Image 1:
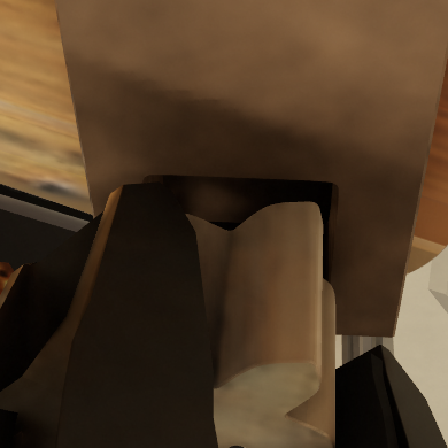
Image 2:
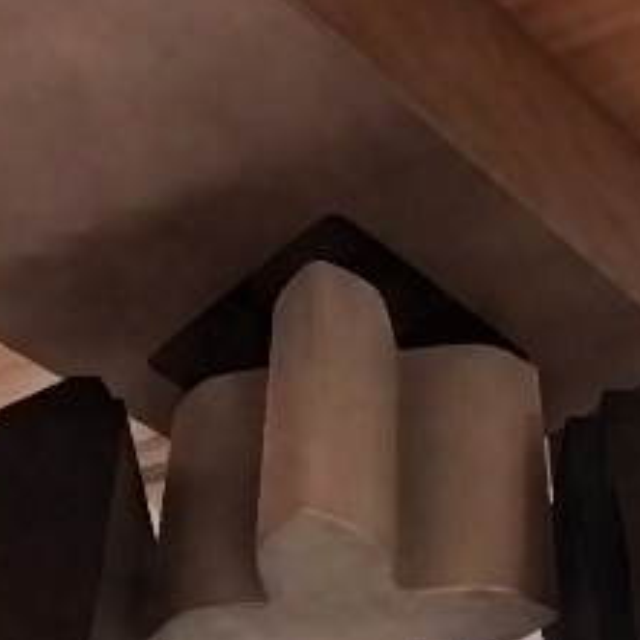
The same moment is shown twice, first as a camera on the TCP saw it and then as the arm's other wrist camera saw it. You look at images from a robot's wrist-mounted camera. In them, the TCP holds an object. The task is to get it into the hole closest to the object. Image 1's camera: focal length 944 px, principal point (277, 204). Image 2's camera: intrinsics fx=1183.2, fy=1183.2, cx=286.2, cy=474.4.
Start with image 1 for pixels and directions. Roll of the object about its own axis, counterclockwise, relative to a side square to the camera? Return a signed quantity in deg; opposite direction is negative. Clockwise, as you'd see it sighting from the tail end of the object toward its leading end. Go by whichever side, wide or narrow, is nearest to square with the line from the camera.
13
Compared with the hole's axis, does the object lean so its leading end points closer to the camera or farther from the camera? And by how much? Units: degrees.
closer, 1°
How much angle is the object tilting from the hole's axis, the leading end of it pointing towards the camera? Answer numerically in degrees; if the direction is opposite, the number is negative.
1
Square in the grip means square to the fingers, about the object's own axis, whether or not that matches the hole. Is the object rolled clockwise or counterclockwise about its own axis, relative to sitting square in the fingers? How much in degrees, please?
clockwise, 35°
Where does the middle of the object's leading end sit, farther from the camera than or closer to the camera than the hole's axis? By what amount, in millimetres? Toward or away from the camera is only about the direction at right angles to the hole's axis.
farther, 2.1 mm
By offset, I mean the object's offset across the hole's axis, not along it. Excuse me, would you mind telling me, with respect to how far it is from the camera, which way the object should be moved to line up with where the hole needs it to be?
Nearer the camera
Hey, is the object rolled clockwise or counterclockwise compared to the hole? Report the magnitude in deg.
counterclockwise, 9°
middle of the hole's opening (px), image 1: (241, 240)
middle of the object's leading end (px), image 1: (239, 262)
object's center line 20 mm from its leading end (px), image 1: (228, 386)
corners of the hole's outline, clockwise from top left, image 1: (140, 173), (340, 182), (328, 299), (155, 291)
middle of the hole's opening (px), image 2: (334, 362)
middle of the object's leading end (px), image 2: (349, 391)
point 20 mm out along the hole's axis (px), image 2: (324, 545)
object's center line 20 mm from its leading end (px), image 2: (345, 582)
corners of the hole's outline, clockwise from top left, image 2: (139, 363), (333, 206), (537, 360), (336, 481)
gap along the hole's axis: 2.2 mm
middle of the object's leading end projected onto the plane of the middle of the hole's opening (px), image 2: (350, 374)
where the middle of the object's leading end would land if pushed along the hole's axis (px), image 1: (240, 250)
